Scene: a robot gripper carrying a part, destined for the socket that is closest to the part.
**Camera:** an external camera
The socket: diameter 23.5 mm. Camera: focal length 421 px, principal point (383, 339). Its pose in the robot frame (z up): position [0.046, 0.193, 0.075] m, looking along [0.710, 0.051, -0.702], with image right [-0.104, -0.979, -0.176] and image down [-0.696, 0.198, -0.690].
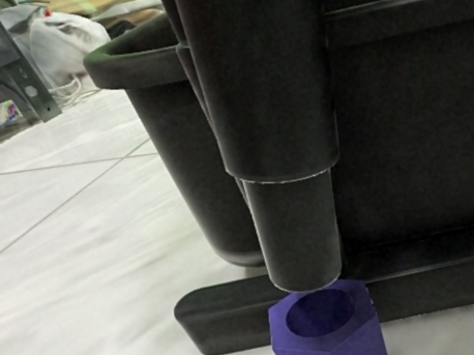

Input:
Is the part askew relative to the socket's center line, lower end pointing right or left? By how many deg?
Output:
8° left
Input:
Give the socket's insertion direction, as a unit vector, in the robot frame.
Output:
[0.00, 0.00, -1.00]
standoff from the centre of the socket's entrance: 16.0 mm
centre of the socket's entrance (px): (320, 311)
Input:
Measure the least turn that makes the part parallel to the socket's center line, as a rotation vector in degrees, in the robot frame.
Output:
[-8, -1, 0]
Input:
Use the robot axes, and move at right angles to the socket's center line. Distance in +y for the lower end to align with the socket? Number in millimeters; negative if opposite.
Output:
0.3
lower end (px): (306, 272)
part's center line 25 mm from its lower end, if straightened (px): (277, 195)
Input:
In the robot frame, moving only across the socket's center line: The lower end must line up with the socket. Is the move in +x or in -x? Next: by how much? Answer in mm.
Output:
0.0 mm
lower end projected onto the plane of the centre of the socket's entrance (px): (321, 311)
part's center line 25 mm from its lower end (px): (290, 193)
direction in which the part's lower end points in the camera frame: [0.04, 0.72, 0.69]
